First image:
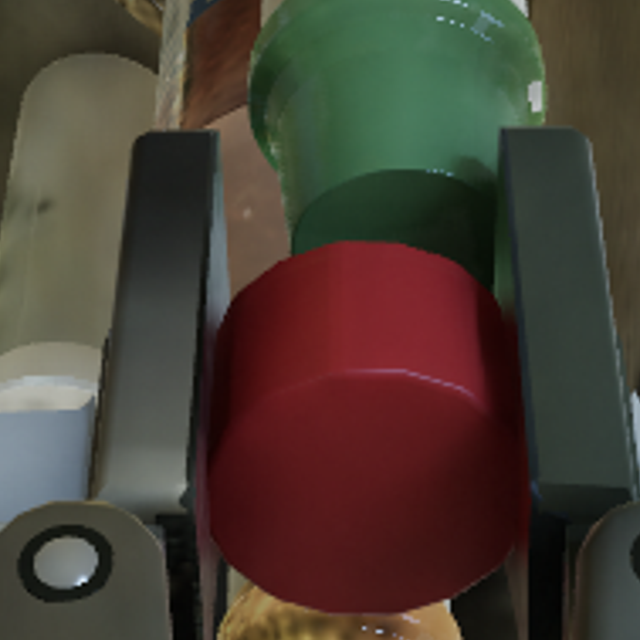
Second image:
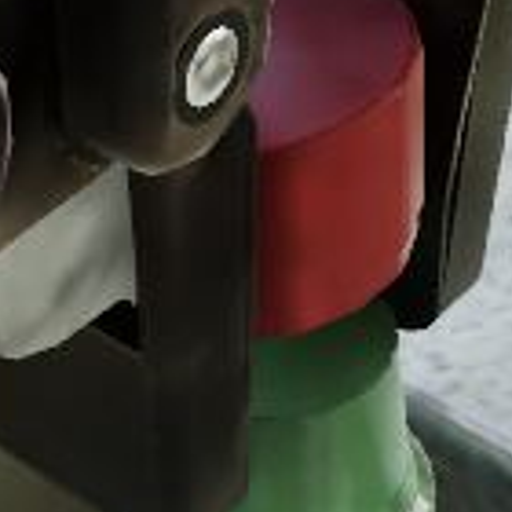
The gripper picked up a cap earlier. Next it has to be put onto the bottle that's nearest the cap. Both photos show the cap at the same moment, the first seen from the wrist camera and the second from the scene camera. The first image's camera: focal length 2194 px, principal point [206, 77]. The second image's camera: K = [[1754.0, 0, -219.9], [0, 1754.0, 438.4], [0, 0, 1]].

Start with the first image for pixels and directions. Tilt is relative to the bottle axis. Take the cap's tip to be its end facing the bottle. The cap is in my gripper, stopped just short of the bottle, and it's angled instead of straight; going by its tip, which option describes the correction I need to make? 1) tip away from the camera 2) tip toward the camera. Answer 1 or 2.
2
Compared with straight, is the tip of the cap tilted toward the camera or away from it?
The tip is tilted 5° away from the camera.
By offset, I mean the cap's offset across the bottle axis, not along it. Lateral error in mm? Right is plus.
-3.3 mm
